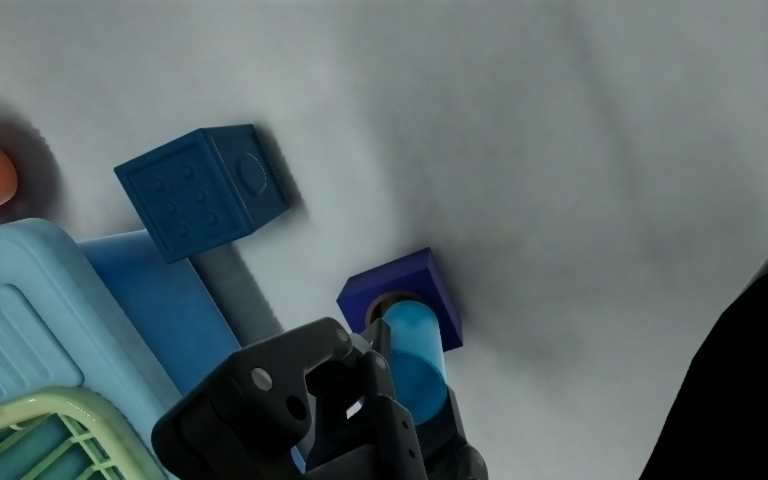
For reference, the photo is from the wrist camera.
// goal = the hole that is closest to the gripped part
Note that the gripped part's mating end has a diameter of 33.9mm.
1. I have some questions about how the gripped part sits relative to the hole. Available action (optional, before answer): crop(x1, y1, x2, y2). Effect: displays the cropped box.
crop(340, 280, 480, 420)
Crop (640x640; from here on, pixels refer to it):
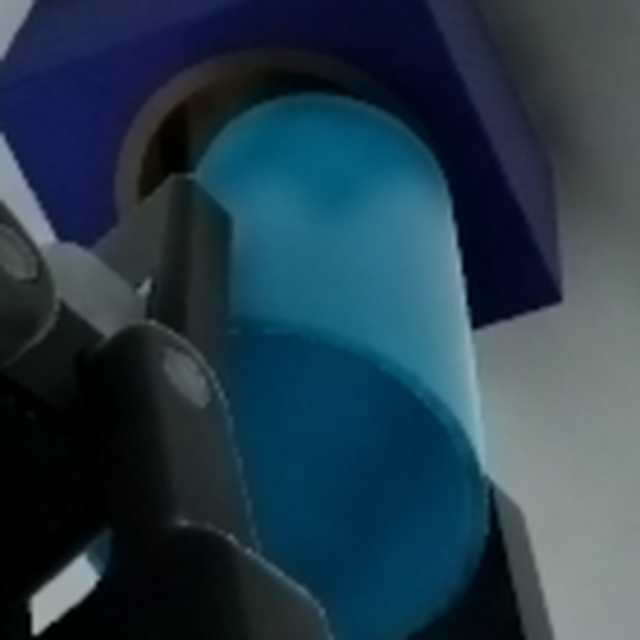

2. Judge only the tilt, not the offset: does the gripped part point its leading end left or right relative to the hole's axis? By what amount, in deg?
0 deg

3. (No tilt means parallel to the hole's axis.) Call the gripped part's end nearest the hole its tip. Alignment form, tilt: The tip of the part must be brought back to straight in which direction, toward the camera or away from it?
The tip must be brought back 2° away from the camera.

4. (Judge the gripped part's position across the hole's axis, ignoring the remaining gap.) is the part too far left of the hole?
no

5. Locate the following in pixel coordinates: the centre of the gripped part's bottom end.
(322, 203)

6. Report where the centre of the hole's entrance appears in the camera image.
(280, 201)

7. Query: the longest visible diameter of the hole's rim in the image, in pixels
289 px

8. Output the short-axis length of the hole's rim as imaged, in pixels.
252 px

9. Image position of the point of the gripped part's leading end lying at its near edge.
(342, 91)

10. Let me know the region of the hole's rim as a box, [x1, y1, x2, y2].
[138, 71, 424, 326]

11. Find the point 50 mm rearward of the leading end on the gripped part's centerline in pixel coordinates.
(274, 480)

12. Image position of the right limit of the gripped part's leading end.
(449, 229)

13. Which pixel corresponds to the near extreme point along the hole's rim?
(302, 72)

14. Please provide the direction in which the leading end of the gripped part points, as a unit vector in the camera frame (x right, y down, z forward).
[0.15, -0.33, 0.93]

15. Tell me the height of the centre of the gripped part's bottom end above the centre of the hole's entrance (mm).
0.8 mm

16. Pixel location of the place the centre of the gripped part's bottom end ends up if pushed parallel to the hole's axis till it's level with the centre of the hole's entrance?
(322, 200)

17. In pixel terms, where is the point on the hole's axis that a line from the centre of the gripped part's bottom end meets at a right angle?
(279, 204)

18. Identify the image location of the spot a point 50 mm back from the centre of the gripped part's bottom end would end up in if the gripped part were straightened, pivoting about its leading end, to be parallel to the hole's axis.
(280, 466)
